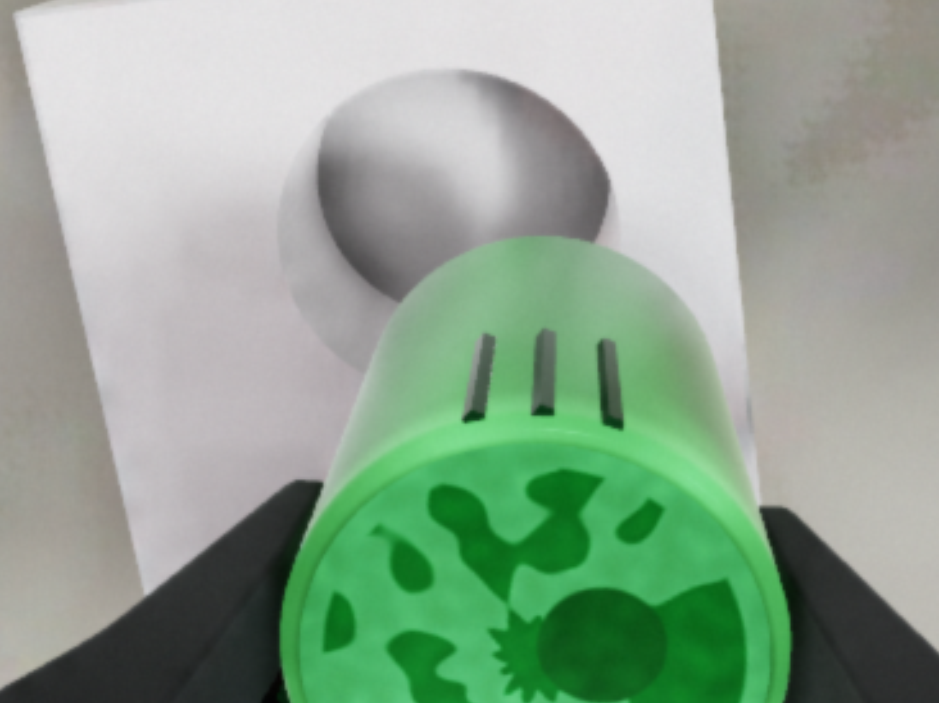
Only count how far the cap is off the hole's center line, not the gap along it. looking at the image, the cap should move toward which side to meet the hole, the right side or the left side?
the left side
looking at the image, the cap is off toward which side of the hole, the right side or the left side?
the right side
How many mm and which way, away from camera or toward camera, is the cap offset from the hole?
10.6 mm away from the camera.
